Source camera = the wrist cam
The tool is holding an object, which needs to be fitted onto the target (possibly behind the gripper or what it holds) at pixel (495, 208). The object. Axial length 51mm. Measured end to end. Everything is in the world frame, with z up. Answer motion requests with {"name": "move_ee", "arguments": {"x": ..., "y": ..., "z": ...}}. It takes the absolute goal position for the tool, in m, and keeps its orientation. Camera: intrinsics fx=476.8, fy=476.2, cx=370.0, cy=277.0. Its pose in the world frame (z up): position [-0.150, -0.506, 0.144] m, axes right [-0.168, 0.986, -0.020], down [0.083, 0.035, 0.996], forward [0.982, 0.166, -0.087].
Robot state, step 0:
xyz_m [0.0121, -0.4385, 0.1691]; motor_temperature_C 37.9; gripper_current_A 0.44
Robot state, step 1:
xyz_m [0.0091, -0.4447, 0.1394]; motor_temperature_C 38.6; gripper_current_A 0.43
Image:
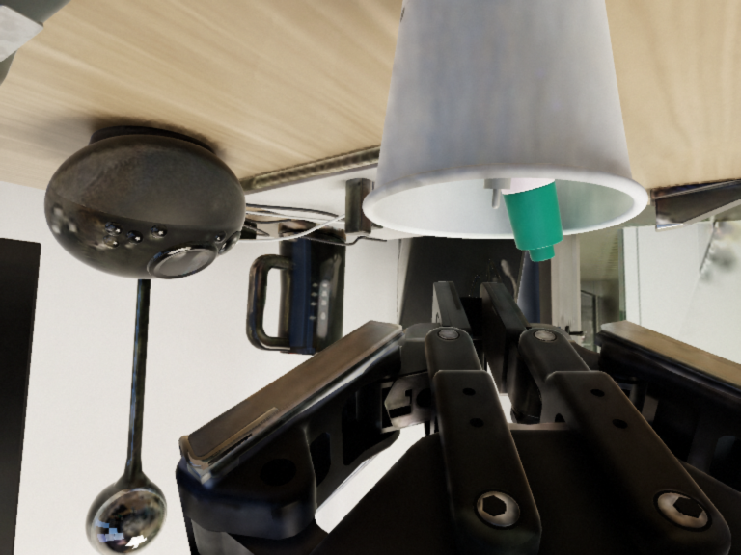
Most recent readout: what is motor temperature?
38.6 C

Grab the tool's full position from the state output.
[0.0091, -0.4447, 0.1394]

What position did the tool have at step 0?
[0.0121, -0.4385, 0.1691]
